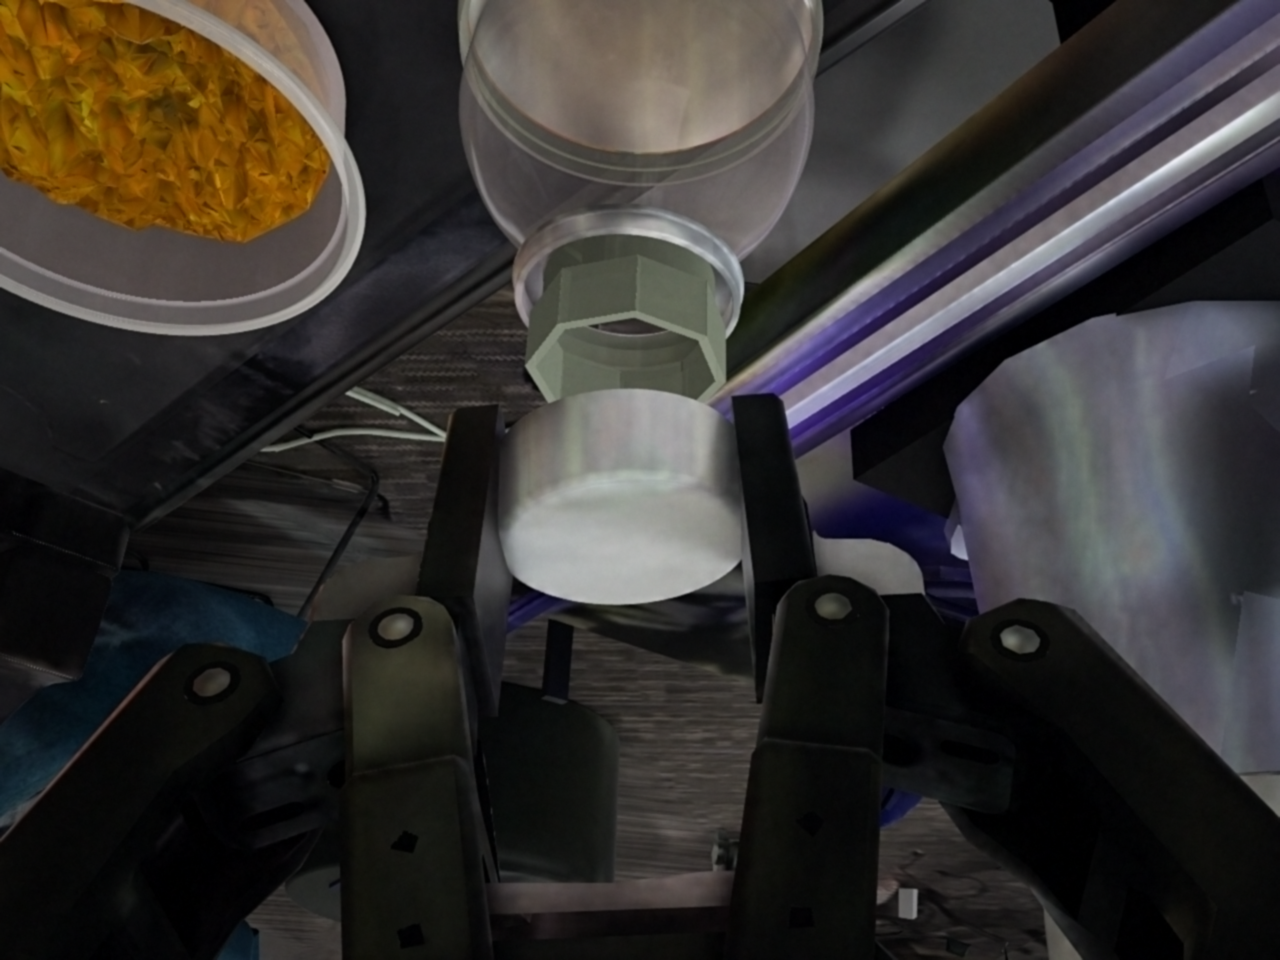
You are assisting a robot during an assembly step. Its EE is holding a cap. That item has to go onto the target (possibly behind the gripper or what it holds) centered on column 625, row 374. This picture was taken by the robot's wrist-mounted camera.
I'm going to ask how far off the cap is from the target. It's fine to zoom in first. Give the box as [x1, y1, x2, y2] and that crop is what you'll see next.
[490, 200, 880, 590]
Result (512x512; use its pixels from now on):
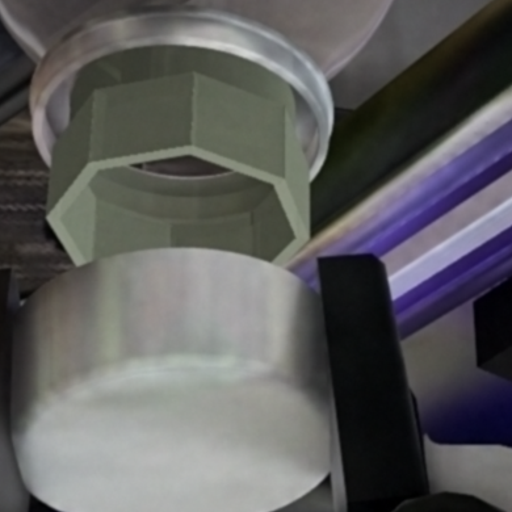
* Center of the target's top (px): (178, 228)
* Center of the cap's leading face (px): (171, 344)
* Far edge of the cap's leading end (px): (167, 427)
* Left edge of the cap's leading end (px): (4, 348)
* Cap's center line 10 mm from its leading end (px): (175, 426)
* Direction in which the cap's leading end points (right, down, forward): [-0.05, -0.85, 0.53]
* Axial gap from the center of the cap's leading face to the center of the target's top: 16 mm
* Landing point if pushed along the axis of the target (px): (177, 220)
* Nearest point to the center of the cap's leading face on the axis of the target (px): (172, 351)
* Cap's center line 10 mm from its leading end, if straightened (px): (166, 427)
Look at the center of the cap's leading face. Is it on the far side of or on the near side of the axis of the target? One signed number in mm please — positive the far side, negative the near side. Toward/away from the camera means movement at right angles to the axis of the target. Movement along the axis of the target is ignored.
-2
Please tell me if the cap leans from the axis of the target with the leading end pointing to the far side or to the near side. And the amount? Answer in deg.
1 deg to the far side
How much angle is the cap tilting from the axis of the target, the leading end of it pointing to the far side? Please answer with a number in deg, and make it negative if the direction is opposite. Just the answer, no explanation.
1
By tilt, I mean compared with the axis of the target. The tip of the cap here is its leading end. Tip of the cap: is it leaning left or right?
Left.
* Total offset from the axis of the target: 2 mm
